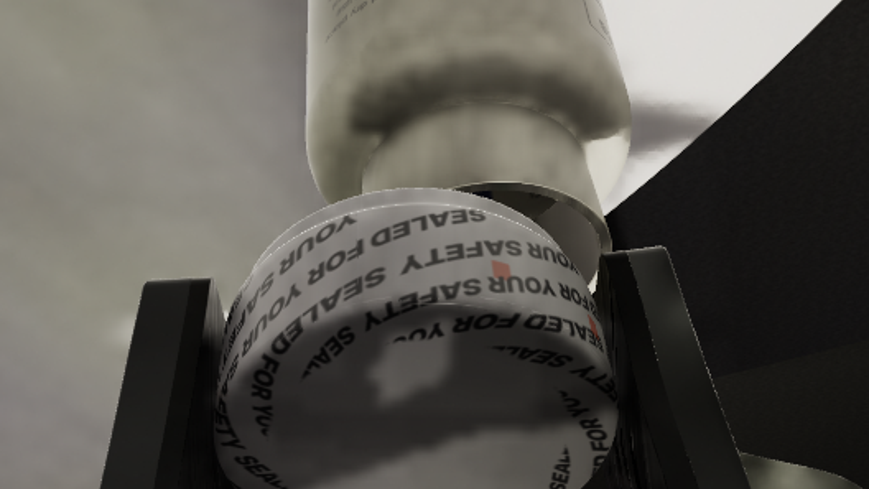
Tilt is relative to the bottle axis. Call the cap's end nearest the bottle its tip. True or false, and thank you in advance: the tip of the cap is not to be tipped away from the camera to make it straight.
True
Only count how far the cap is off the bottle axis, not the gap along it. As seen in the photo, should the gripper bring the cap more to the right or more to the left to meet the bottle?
It should bring it more to the right.
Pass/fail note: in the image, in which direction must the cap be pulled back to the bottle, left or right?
Right
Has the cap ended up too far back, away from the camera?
No
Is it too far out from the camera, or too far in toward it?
Too far in toward the camera, 11 mm.
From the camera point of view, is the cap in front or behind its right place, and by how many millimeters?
In front, 11 mm
